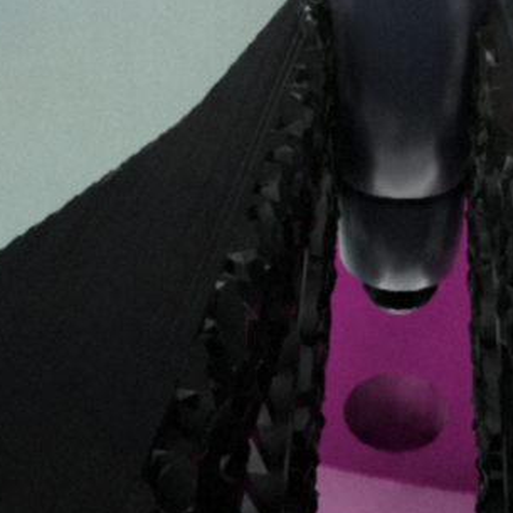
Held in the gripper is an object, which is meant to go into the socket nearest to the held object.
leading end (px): (400, 292)
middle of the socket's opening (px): (395, 411)
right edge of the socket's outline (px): (448, 412)
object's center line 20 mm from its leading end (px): (401, 181)
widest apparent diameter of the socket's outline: 106 px
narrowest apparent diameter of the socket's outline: 79 px
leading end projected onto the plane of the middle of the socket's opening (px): (394, 426)
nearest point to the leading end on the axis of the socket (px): (401, 275)
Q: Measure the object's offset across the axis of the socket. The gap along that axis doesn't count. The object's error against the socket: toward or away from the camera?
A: Toward
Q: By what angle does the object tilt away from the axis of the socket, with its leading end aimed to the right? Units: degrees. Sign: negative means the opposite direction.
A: 0.8
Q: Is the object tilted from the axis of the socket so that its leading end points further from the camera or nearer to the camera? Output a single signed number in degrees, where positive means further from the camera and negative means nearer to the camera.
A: -1.7
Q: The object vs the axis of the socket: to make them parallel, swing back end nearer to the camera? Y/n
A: yes
